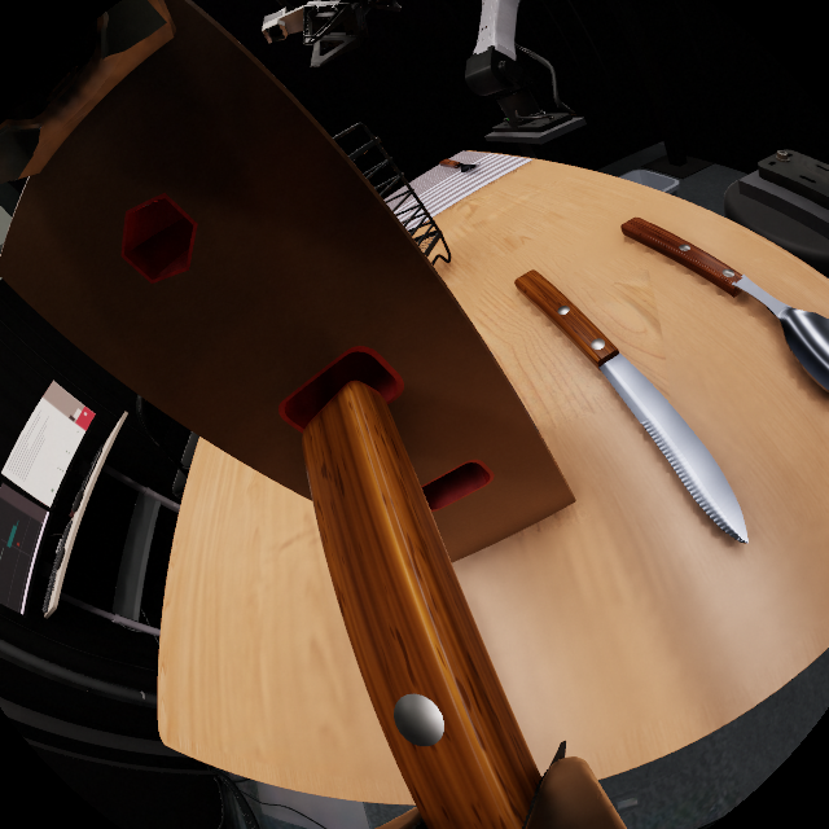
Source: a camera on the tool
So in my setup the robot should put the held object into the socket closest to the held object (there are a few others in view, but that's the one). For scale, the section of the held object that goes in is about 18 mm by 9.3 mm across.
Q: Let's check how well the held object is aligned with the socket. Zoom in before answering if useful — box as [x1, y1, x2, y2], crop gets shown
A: [120, 240, 610, 730]
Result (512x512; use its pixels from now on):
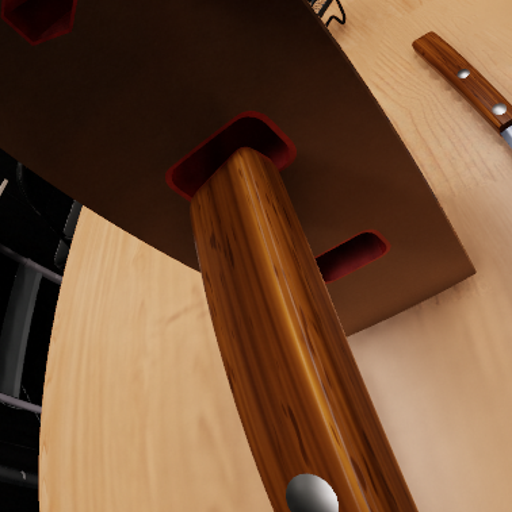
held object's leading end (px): [227, 173]
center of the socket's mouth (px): [229, 166]
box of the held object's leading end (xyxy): [193, 142, 263, 201]
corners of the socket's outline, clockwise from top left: [163, 177], [251, 109], [298, 156], [213, 212]
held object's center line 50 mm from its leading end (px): [317, 452]
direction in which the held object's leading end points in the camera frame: [-0.33, -0.68, 0.65]
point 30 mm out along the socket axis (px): [238, 306]
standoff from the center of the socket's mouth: 2.1 mm
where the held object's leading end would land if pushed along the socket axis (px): [227, 166]
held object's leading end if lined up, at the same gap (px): [230, 173]
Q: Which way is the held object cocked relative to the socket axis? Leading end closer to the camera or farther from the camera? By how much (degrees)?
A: closer, 1°
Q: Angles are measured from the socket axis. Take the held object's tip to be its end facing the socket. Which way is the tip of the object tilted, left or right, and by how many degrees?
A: Left, 9 degrees
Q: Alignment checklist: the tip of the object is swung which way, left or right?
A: left
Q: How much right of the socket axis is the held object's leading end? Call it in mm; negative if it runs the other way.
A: -0.4
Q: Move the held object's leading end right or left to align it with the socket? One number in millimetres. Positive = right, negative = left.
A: 0.4
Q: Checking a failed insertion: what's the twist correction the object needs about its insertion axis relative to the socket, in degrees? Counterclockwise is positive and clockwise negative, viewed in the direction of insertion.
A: -7°
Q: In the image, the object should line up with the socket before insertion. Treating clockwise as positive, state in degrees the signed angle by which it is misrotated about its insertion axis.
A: -7°
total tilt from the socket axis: 9°
